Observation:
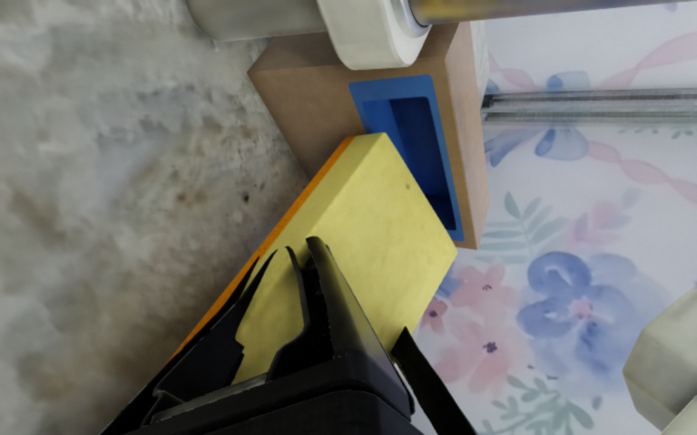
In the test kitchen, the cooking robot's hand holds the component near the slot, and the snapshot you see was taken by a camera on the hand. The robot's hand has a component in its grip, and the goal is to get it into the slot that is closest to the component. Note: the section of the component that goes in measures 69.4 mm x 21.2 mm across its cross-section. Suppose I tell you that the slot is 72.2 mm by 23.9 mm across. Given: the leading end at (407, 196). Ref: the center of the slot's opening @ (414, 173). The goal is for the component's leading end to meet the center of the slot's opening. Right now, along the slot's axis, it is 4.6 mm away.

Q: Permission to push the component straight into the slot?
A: Not yet. Tilt the component's back end 11° right and 7° closer to the camera, pivoting on its leading end. Roll it 14° clockwise, as seen from its back end. Shift the component 9 mm closer to the camera. Then push it straight in.
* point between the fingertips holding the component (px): (339, 278)
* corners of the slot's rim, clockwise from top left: (359, 99), (428, 96), (457, 231), (406, 224)
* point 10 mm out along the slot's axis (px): (407, 192)
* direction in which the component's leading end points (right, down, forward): [0.54, -0.76, 0.36]
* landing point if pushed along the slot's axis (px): (410, 187)
